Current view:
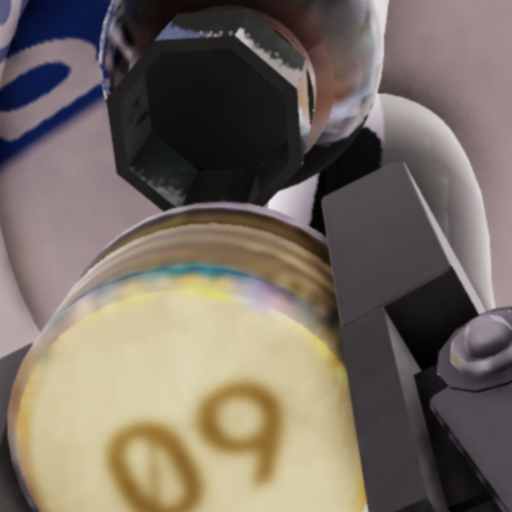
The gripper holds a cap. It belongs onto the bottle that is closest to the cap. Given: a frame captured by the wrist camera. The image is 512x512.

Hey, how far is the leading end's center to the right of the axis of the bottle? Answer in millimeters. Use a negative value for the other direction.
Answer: 9.2
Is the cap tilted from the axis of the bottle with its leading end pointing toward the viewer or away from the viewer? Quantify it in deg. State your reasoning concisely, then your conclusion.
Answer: If it were straight, the cap would be seen about 31° from end-on
It's seen about 25° from end-on
Its tail end leans 31 - 25 = 6° toward the viewer, so its leading end points away from the viewer
So: away, 6 degrees
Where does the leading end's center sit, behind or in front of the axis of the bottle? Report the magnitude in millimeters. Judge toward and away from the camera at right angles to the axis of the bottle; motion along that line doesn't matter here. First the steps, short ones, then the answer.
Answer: Leading end at x=223, y=352, bottle at x=204, y=132
Gap along the axis ≈ 31.5 mm
Pushed straight on, it lands at x=262, y=212
Its miss has a component of 54.0 px away from the viewer
Scale that way ≈ 8.31 px/mm
Offset = 54.0 / 8.31 = 6.5 mm
So: behind, 6.5 mm
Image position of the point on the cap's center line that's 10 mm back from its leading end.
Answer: x=208, y=405
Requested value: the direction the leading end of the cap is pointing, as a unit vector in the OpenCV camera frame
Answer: [0.09, -0.28, 0.95]
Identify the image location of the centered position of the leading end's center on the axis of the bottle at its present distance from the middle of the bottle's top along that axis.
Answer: x=144, y=250
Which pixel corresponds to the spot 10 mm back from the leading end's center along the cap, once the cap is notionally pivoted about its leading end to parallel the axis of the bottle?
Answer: x=204, y=418
